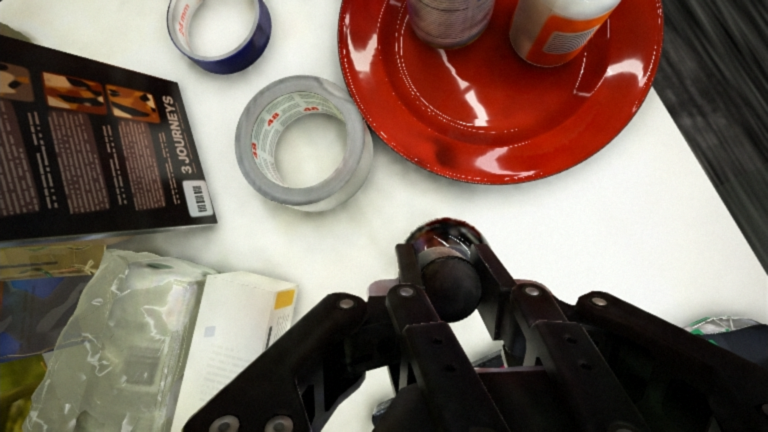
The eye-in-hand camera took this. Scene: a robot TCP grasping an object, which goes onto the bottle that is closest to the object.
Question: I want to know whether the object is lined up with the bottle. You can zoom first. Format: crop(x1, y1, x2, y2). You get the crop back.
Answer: crop(350, 190, 470, 310)
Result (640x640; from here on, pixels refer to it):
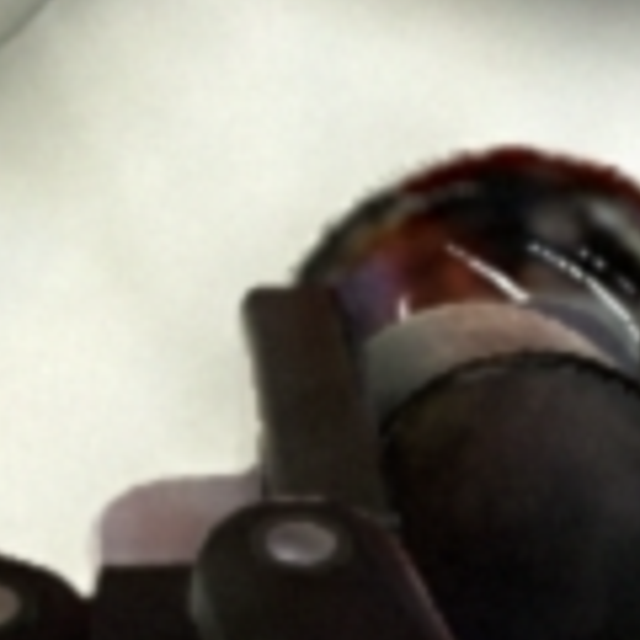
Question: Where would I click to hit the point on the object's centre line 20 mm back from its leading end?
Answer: (528, 536)
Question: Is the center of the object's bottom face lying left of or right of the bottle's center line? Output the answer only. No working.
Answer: Left
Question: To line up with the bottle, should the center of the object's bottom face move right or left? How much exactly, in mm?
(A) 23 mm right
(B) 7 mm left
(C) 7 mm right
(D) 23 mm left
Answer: C
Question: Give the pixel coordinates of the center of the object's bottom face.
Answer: (472, 466)
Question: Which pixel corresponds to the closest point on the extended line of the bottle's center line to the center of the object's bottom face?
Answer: (563, 437)
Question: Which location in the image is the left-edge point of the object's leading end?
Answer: (303, 471)
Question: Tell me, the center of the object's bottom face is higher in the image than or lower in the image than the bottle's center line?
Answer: Lower
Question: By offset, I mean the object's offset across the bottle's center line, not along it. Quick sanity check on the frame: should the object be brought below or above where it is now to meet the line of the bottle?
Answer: Above
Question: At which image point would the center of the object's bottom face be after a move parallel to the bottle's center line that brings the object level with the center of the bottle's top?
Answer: (459, 437)
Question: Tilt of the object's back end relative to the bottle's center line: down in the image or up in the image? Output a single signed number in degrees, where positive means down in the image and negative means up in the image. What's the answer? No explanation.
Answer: 10.0
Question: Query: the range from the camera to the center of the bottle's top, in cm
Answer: 21.2 cm
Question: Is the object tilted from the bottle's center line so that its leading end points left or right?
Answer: Left
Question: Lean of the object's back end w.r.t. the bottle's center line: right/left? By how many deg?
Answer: Right, 9.3 degrees
